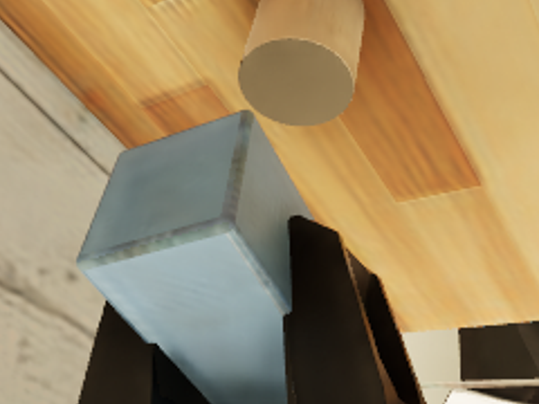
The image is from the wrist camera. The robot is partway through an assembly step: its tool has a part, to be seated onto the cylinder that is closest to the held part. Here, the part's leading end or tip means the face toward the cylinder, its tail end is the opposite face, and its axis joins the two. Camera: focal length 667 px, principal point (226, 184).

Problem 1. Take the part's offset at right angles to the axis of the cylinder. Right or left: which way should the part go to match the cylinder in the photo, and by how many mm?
Right, 1.0 mm

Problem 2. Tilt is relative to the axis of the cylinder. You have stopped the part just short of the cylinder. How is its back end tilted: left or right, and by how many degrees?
Right, 3°

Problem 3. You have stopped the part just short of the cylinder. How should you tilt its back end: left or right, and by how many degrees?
Left, 3°

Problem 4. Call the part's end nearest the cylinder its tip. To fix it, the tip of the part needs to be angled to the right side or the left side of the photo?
It needs to be angled to the right side.

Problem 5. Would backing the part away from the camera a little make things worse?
Yes

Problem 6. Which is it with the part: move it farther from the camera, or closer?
Move it closer to the camera, 1.7 mm.

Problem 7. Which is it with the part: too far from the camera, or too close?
Too far from the camera, 1.7 mm.

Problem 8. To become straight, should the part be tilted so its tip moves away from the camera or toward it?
It should be tilted so its tip moves toward the camera.
